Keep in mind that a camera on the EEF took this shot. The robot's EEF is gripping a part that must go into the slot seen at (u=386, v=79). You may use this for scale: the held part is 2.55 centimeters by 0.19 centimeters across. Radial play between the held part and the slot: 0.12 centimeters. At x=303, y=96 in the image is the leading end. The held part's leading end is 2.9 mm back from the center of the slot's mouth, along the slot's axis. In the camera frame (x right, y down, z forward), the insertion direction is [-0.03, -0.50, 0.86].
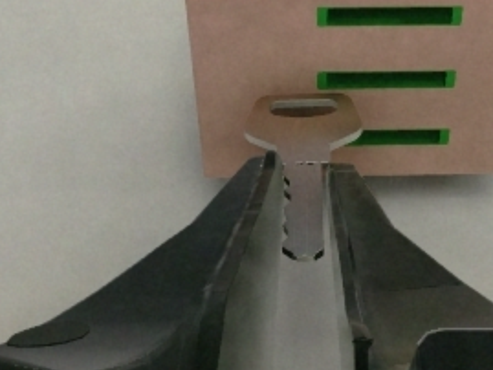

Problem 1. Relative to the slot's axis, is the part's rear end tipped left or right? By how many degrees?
0.0 degrees

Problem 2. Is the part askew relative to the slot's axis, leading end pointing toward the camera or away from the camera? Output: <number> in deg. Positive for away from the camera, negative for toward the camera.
1.3

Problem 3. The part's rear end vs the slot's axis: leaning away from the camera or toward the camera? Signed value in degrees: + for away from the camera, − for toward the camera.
-1.3

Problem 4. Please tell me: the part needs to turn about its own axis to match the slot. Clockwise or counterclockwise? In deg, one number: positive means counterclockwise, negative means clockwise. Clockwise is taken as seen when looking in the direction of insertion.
-1.3

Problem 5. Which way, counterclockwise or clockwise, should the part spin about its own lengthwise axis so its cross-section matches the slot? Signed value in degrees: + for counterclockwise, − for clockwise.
-1.3

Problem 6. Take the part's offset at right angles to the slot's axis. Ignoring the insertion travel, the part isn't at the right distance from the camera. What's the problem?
It's too far from the camera.

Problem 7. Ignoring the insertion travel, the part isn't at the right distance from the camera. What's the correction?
Bring it closer to the camera.
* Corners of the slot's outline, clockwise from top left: x=326, y=72, x=446, y=71, x=445, y=86, x=326, y=88
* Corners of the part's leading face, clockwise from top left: x=258, y=94, x=348, y=91, x=348, y=98, x=259, y=101
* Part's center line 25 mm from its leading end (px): x=303, y=165
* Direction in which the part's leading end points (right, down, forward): [-0.03, -0.48, 0.88]
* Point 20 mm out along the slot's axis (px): x=395, y=132
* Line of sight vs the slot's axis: 33.6 degrees
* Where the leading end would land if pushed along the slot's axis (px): x=303, y=89
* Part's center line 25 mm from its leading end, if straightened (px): x=303, y=167
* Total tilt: 1.3 degrees
